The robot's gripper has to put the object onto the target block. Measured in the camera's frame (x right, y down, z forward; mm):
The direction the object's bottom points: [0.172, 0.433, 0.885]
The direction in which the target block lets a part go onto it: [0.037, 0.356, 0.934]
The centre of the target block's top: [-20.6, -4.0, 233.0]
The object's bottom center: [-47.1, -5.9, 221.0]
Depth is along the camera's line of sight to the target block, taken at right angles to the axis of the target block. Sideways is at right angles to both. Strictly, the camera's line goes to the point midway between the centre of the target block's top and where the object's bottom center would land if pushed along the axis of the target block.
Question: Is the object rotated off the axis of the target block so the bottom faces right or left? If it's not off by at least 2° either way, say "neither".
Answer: Right
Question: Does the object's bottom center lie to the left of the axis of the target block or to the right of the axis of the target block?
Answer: Left
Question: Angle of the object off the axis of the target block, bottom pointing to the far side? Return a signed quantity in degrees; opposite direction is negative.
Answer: -8
